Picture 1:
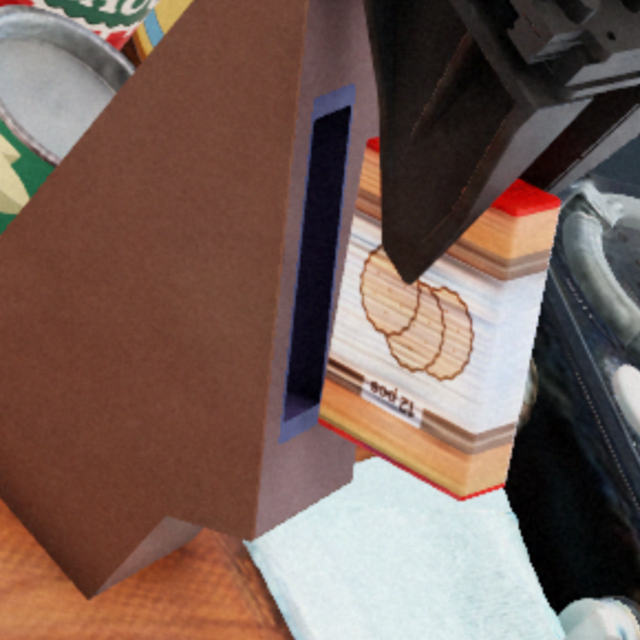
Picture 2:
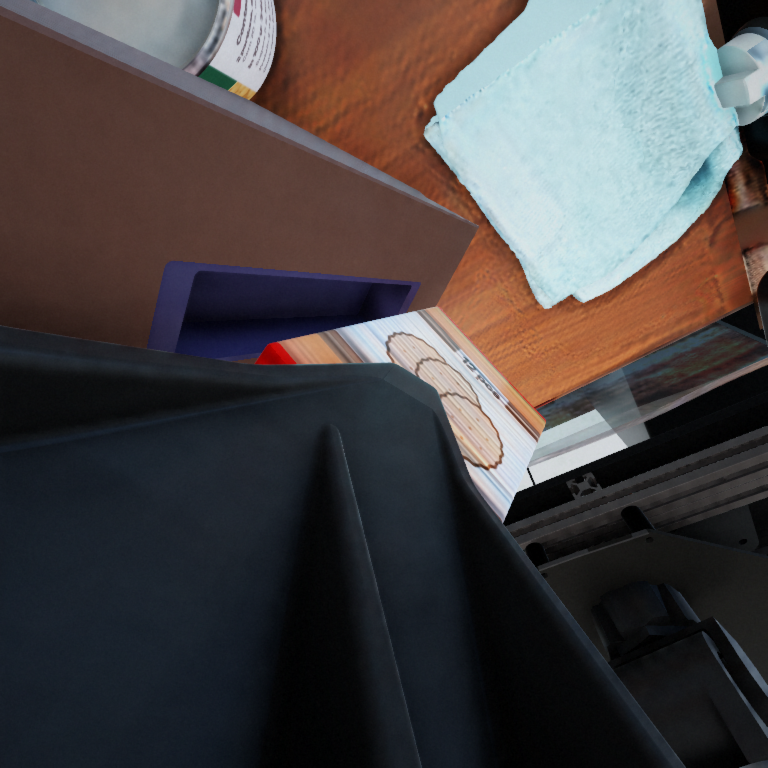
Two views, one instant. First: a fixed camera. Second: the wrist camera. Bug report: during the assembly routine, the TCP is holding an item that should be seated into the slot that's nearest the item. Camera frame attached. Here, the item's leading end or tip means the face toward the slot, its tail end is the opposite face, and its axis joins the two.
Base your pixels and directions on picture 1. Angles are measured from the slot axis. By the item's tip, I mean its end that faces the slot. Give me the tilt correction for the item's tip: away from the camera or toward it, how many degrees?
Toward the camera, 12°

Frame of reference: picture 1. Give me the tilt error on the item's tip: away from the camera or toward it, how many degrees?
Away from the camera, 12°

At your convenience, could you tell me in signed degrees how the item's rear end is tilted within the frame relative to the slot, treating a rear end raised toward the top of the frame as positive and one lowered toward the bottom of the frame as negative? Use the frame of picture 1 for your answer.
-10°

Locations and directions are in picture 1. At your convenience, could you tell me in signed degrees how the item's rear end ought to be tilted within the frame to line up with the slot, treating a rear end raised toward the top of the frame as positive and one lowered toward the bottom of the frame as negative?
+10°
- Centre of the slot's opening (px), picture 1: (317, 264)
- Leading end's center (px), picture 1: (362, 276)
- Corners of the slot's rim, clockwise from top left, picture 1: (314, 119), (351, 104), (320, 403), (282, 423)
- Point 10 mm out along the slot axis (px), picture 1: (353, 274)
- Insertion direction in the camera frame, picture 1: [-0.85, -0.22, 0.48]
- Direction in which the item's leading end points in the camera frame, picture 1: [-0.68, -0.36, 0.64]
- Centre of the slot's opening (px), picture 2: (324, 314)
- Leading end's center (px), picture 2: (360, 340)
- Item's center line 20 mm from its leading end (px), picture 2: (415, 402)
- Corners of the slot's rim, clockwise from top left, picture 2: (195, 270), (412, 285), (387, 335), (171, 364)
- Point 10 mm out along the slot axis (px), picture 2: (352, 335)
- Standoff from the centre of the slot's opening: 13 mm
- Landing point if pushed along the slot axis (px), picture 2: (324, 313)
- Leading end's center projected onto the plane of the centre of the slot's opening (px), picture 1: (317, 264)
